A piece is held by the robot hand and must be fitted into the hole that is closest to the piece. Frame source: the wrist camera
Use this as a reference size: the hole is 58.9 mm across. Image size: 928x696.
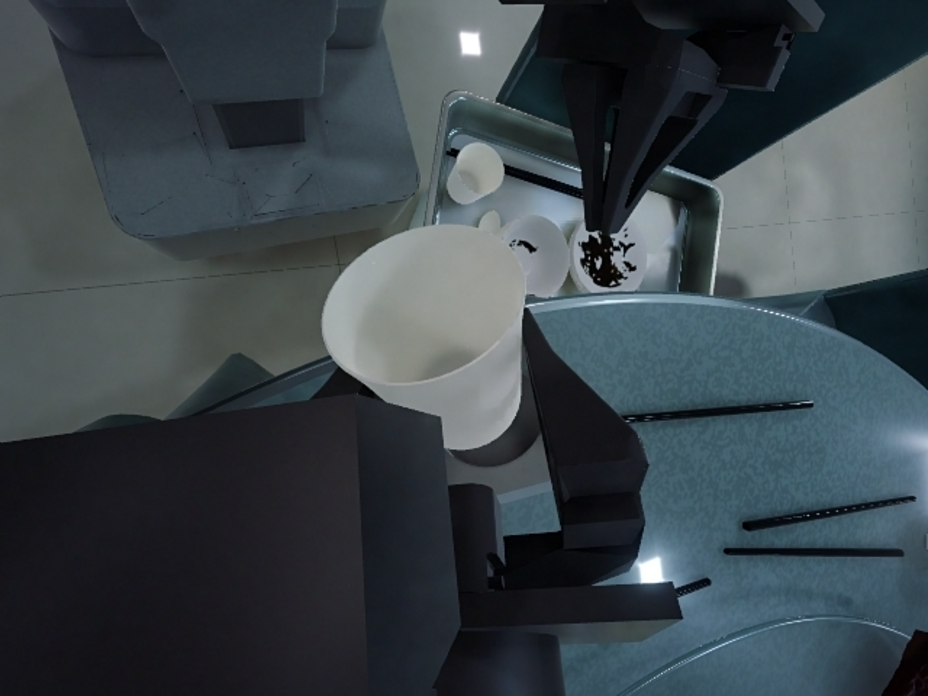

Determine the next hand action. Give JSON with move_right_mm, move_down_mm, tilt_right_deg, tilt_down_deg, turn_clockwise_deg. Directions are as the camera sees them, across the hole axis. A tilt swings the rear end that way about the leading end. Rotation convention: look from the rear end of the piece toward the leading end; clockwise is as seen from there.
{"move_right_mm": 5.1, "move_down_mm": -3.6, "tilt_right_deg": 0, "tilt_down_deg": 10, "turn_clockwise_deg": 0}
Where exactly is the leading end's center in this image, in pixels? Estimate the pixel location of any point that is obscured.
(465, 399)
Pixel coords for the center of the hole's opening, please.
(487, 408)
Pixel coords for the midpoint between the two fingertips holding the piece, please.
(445, 331)
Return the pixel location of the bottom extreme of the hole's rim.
(488, 467)
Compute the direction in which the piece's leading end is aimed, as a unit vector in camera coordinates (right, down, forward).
[0.21, 0.57, 0.80]
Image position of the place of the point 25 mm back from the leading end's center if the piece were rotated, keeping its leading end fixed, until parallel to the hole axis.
(453, 380)
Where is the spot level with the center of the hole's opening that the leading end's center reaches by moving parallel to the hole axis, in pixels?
(477, 415)
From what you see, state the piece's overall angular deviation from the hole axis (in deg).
10.2
